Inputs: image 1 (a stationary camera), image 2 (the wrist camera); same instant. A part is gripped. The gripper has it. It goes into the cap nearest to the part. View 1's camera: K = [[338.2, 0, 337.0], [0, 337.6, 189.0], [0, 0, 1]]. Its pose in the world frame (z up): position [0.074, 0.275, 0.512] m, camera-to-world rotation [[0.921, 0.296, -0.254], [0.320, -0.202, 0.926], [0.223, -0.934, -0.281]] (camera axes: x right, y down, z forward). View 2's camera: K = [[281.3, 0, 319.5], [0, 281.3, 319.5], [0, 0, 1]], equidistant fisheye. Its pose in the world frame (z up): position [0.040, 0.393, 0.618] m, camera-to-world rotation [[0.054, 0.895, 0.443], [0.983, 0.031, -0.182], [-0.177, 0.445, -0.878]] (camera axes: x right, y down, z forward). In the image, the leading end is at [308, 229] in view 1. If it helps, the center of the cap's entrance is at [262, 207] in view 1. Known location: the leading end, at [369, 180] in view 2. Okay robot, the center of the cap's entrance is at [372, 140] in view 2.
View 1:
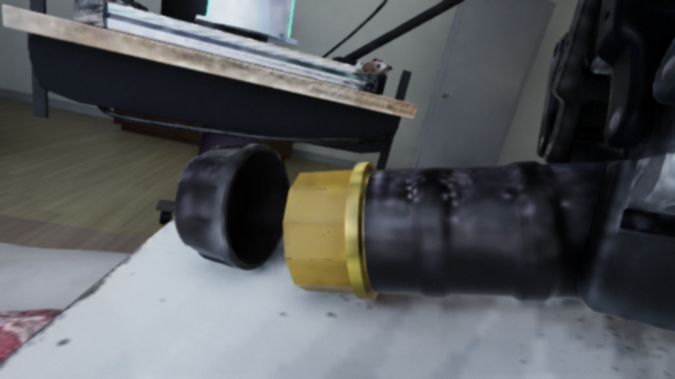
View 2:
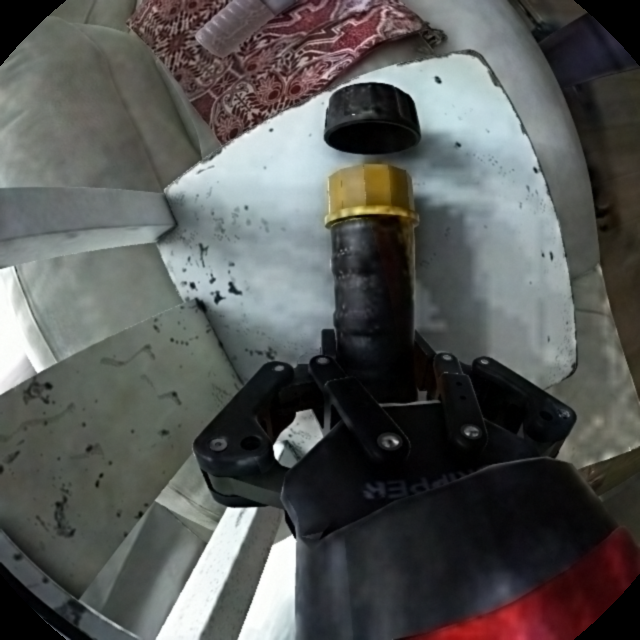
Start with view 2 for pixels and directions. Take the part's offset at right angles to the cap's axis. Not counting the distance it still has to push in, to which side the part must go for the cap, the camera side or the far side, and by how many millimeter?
To the camera side, 5.9 mm.

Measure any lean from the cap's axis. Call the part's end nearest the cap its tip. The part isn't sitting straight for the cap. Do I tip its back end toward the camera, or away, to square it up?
Away

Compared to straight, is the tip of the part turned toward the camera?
No

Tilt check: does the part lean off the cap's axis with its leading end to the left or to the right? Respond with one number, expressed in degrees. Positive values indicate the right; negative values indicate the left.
-2.5
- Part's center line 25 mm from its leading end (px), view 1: [371, 229]
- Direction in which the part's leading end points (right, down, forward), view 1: [-0.96, 0.03, 0.29]
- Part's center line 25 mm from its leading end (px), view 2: [372, 223]
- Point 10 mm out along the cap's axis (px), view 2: [373, 156]
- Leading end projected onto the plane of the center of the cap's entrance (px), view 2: [367, 144]
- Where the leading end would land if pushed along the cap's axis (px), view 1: [259, 222]

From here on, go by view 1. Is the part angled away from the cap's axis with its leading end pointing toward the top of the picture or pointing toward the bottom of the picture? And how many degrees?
7.4° down

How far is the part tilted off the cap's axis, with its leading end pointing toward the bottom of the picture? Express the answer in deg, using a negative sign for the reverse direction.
7.4
